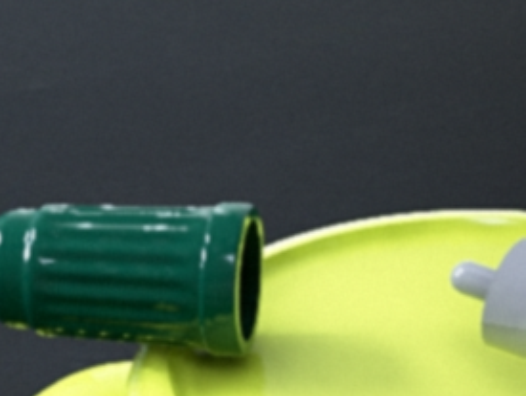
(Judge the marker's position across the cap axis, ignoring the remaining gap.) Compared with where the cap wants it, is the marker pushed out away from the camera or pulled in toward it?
Pulled in
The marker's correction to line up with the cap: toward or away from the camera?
Away
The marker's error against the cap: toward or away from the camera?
Toward
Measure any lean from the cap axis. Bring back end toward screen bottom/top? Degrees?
Toward screen top, 15°
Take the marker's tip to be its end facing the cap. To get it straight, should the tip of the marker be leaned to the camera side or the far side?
Lean it 17° to the camera side.
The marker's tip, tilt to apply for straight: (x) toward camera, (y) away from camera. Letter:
x
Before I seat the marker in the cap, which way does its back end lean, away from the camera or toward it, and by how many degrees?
Toward the camera, by 17 degrees.
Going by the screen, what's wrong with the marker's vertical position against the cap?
It's high
